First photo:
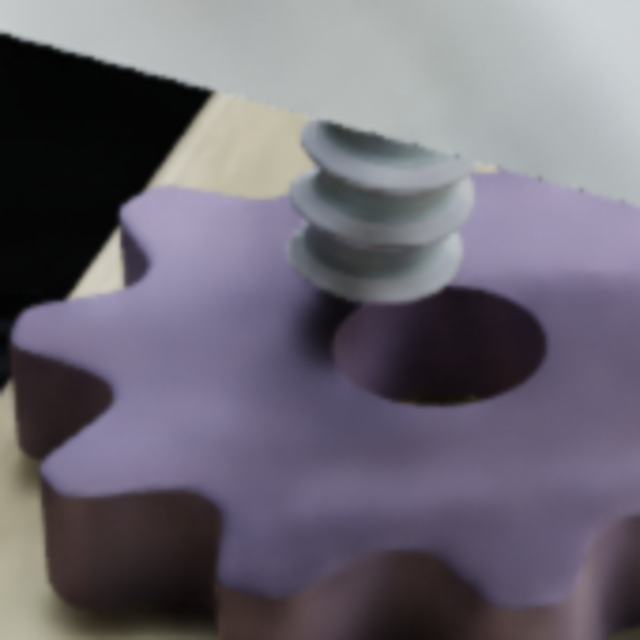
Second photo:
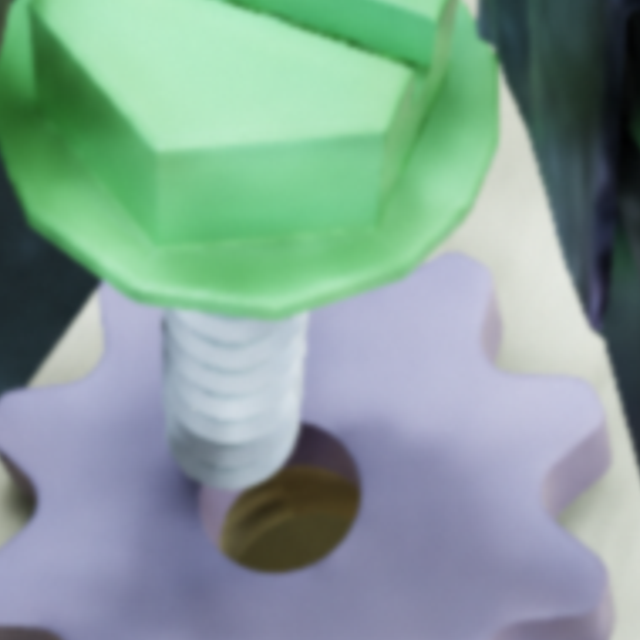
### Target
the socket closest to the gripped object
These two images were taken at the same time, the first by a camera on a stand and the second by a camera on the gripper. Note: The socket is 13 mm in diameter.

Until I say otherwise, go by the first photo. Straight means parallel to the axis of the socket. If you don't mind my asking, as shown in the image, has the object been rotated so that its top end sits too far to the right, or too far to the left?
Its top end sits 12° too far to the right.
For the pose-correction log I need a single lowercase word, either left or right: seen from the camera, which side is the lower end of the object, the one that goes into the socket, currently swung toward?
left
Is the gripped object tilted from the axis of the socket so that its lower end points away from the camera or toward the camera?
toward
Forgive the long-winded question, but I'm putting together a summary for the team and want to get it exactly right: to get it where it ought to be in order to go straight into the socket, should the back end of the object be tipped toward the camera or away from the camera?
Toward
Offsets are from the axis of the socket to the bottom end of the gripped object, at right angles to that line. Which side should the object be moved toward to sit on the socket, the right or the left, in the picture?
right
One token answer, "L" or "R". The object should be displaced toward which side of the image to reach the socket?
R
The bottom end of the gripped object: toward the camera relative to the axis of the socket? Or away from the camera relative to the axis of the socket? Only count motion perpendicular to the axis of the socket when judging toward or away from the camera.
away
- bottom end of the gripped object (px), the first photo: (370, 267)
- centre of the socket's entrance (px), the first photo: (439, 343)
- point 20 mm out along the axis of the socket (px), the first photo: (432, 67)
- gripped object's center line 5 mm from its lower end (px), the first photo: (384, 199)
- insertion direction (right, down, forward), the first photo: [0.03, 0.90, 0.44]
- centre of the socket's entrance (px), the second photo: (279, 494)
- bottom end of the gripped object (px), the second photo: (230, 431)
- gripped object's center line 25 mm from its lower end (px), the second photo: (236, 274)
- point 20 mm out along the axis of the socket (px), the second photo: (232, 375)
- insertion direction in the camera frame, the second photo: [0.22, 0.64, 0.74]
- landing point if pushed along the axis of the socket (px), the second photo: (239, 451)
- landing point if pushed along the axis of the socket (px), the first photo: (371, 317)
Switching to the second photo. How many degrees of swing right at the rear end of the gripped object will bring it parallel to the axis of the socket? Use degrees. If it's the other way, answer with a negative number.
-11
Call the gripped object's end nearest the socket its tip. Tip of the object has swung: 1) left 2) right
1
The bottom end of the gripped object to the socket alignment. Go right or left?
right
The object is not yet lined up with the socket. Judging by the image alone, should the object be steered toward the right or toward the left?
Toward the right
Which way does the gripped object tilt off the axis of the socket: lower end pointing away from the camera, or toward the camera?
away
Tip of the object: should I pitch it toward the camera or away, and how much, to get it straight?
Toward, 5°
